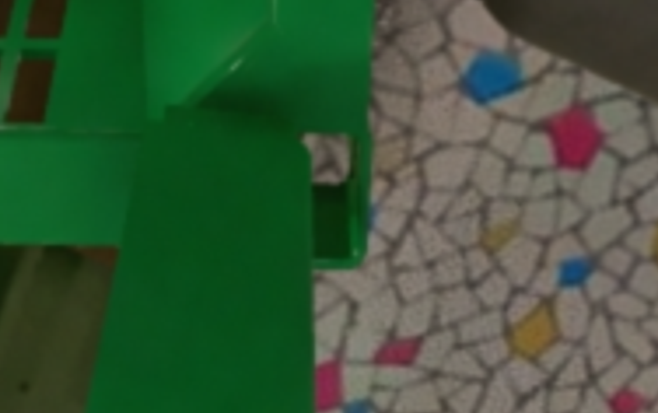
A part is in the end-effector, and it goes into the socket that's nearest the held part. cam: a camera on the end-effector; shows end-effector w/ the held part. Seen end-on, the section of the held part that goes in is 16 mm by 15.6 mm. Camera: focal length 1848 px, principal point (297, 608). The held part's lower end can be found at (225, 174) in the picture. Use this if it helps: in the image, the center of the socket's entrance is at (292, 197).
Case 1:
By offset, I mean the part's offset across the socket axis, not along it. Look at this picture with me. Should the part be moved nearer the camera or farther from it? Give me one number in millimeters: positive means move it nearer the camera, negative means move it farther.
-3.6 mm

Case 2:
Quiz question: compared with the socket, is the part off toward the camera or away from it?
Toward it
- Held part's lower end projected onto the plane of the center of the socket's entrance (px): (225, 167)
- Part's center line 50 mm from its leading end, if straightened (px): (213, 360)
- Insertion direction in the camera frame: [-0.01, -0.56, 0.83]
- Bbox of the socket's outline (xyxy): [226, 131, 361, 260]

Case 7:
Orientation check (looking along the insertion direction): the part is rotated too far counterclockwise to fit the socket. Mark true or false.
False

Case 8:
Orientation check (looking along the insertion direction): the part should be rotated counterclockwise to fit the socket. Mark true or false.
True

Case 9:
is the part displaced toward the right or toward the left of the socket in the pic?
toward the left

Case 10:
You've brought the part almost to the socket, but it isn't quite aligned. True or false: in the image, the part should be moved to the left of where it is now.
False

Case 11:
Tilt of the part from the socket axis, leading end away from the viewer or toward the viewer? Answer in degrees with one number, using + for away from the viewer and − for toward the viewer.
1
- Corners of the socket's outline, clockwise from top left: (227, 131), (361, 135), (355, 260), (226, 257)
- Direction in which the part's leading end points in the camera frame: [0.00, -0.55, 0.83]
